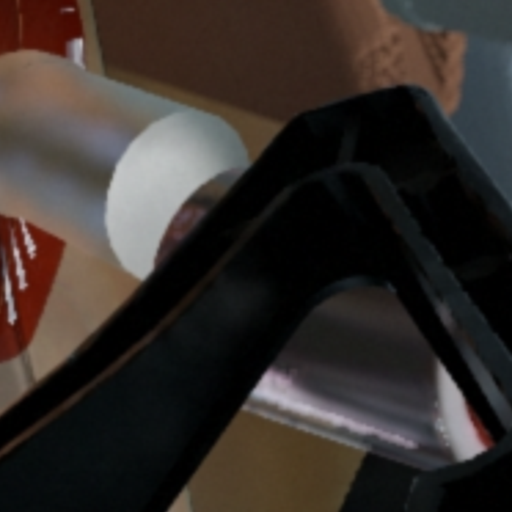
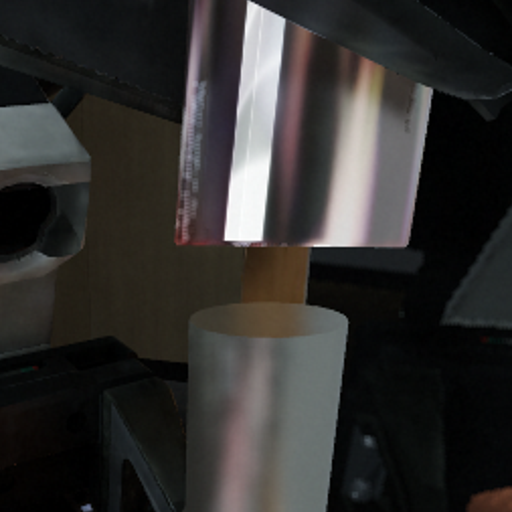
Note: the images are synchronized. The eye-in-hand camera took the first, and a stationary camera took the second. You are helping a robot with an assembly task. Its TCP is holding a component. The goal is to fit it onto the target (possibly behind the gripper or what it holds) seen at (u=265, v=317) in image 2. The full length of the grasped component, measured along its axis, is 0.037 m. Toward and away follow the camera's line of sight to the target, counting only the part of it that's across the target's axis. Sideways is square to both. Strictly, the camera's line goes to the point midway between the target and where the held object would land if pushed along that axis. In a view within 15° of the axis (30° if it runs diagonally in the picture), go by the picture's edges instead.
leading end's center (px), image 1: [242, 281]
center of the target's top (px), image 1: [181, 198]
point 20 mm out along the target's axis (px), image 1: [309, 254]
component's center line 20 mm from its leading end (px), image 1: [389, 316]
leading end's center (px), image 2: [284, 246]
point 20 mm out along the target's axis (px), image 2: [277, 134]
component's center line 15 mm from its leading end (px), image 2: [301, 88]
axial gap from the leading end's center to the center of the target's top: 9.1 mm
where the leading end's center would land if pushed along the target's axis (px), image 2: [278, 331]
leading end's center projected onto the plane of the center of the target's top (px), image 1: [187, 255]
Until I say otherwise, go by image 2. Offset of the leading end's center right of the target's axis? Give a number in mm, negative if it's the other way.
+1.5
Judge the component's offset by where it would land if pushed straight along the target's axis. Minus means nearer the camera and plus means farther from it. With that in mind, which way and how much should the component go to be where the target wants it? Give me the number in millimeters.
+6.1 mm
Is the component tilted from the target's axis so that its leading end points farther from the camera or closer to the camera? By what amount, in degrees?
closer, 8 degrees
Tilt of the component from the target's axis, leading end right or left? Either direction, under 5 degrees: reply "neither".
neither
